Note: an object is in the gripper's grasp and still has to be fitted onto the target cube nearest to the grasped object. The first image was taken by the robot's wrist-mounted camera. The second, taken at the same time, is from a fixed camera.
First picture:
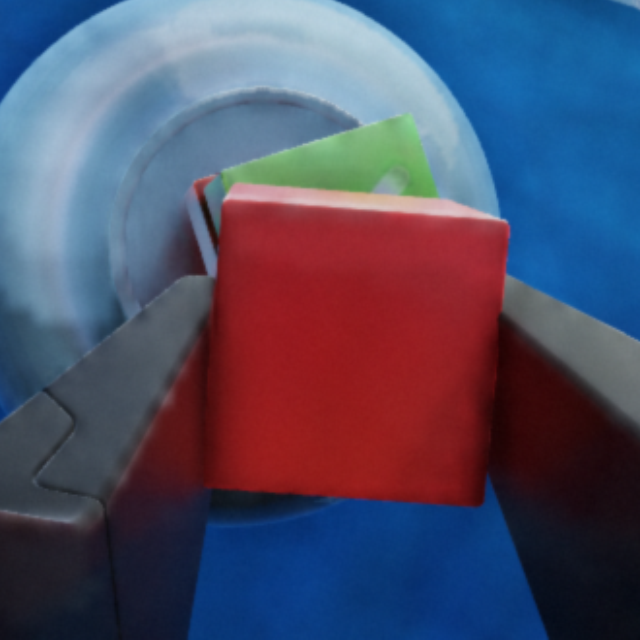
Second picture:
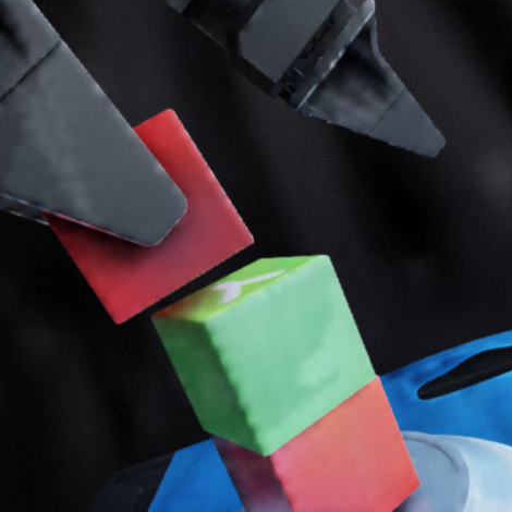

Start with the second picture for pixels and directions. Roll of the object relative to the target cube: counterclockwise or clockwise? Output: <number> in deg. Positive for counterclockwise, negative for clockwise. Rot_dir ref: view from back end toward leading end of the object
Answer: -22.3

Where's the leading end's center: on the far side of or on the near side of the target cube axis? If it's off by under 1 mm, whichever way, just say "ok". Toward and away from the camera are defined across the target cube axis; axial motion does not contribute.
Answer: far side

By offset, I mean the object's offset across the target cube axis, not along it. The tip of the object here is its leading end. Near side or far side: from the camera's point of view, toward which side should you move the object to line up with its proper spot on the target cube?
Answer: Near side

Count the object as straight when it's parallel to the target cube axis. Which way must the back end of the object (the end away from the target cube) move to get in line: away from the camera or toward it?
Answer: Toward it

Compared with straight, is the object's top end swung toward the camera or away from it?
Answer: The top end is swung away from the camera.

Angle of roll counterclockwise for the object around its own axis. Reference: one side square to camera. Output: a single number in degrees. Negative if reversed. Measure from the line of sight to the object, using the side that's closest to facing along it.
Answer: -2.4

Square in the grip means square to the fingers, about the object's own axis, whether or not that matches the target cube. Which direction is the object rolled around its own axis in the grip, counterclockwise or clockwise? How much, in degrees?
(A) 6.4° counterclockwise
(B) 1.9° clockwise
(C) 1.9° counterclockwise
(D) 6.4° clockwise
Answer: D

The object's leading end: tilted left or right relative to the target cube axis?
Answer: right

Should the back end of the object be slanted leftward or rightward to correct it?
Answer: It should be slanted rightward.
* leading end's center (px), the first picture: (332, 301)
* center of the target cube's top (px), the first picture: (351, 241)
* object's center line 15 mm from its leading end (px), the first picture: (342, 325)
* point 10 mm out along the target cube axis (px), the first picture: (370, 239)
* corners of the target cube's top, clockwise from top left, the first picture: (218, 171), (413, 110), (480, 308), (286, 379)
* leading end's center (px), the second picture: (189, 279)
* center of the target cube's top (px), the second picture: (237, 285)
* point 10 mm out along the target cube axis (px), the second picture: (218, 241)
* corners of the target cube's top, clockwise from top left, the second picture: (148, 315), (260, 257), (329, 253), (205, 321)
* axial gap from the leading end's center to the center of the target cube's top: 4 mm
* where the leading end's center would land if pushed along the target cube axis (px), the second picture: (198, 298)
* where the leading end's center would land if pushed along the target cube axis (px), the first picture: (325, 300)

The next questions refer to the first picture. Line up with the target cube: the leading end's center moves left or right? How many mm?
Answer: 4 mm right

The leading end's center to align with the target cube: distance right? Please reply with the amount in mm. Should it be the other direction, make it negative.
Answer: 4

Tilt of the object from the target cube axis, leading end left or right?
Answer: right
